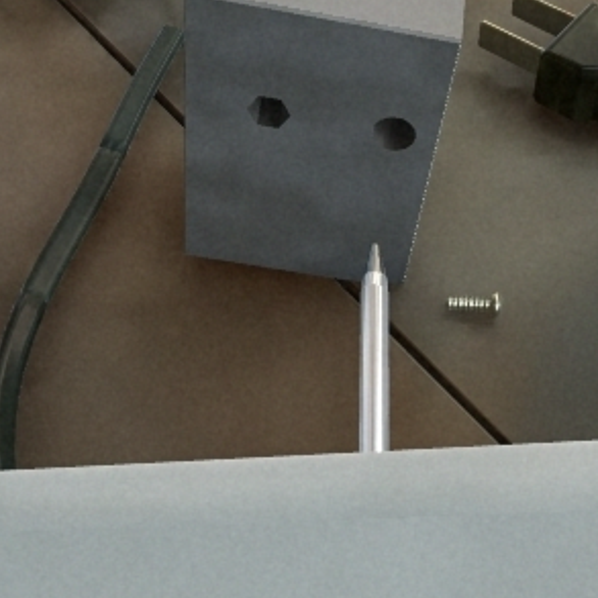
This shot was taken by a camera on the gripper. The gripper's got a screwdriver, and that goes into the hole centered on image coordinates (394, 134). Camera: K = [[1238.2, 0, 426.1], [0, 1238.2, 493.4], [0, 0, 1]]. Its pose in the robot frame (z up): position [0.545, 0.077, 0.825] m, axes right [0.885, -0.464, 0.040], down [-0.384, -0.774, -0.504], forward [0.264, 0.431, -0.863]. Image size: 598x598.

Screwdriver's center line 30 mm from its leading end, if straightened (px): (357, 401)
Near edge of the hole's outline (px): (395, 117)
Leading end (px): (374, 245)
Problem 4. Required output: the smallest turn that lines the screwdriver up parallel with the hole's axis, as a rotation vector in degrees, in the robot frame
[-1, 1, -5]
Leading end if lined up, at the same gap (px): (386, 202)
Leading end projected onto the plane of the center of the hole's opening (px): (382, 177)
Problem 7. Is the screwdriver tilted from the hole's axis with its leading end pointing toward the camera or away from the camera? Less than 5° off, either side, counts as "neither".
neither
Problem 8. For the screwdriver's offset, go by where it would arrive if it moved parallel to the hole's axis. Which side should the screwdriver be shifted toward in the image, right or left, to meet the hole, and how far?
Right, 1.1 mm
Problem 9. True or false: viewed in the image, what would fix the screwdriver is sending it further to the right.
True
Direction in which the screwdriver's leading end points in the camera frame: [-0.02, -0.87, 0.49]
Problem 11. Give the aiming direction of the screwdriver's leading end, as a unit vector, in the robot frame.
[0.44, 0.90, 0.02]
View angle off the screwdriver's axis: 50°
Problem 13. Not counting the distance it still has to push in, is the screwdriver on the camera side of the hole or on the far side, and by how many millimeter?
On the far side, 9.8 mm.
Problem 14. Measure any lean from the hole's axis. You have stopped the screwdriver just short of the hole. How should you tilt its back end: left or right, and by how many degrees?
Left, 5°
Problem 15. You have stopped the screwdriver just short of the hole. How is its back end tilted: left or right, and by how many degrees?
Right, 5°
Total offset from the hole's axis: 9.8 mm
